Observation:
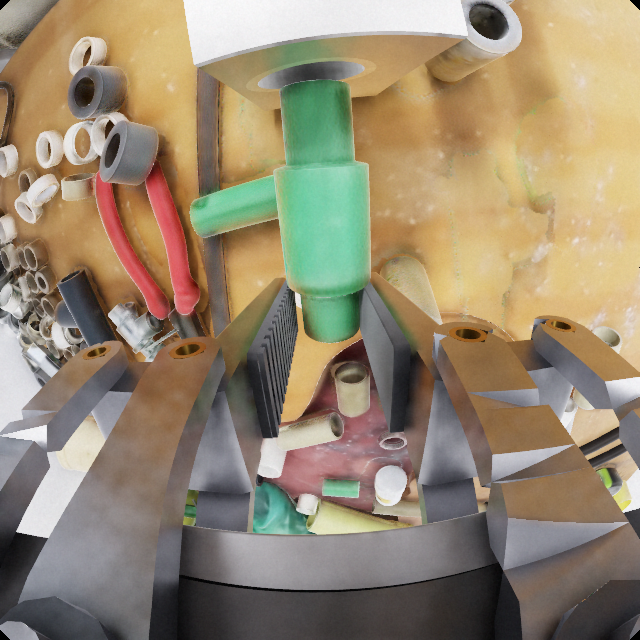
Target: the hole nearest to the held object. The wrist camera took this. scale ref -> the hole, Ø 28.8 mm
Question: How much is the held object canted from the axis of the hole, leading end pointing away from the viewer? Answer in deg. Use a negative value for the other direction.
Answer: 1.2
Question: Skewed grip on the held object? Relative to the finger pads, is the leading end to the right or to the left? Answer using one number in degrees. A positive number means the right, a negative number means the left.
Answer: -0.3
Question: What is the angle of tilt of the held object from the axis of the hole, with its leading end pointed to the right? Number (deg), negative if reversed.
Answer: 5.0
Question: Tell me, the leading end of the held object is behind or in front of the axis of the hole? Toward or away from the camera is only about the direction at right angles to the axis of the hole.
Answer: Behind
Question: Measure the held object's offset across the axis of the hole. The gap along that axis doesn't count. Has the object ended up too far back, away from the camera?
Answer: Yes
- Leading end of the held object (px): (314, 86)
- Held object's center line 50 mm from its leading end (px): (326, 247)
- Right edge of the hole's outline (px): (364, 69)
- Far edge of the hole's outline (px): (313, 85)
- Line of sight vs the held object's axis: 78.1 degrees
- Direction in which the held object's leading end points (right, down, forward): [-0.07, -0.85, -0.52]
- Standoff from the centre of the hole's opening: 2.6 mm
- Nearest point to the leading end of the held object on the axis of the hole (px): (312, 84)
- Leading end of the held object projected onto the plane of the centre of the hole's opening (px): (313, 78)
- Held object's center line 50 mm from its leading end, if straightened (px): (340, 244)
